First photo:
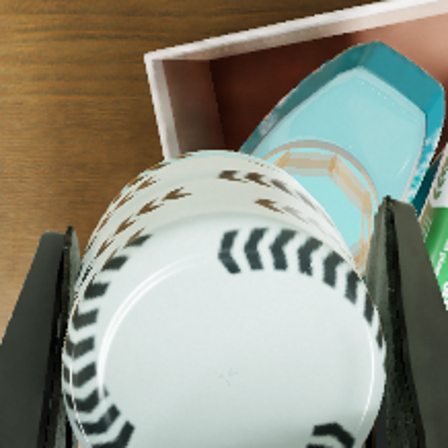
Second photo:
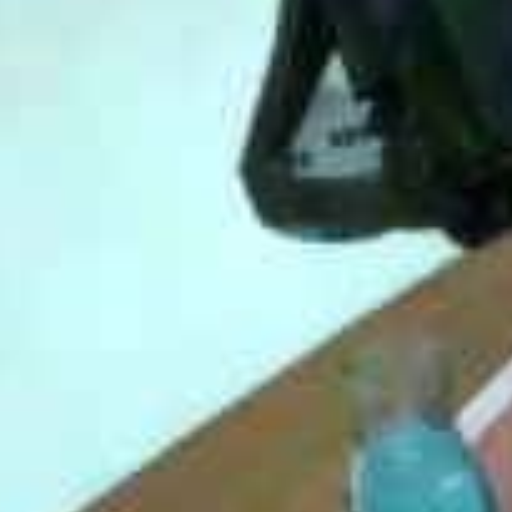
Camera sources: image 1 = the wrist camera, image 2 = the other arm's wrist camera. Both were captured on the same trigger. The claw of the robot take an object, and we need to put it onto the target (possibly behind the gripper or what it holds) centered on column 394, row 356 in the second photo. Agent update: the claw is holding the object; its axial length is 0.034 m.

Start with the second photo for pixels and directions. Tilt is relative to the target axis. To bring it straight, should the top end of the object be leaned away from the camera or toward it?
Lean it 5 degrees toward the camera.

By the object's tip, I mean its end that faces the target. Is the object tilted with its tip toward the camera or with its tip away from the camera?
It's tilted 5° with its tip toward the camera.

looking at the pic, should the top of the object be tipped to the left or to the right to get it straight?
left

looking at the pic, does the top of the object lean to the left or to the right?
right

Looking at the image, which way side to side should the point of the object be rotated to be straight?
Right

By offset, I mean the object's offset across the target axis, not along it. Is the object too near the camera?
Yes

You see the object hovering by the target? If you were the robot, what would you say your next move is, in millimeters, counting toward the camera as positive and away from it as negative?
-2.9 mm

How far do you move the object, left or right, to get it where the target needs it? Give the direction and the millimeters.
9.1 mm right
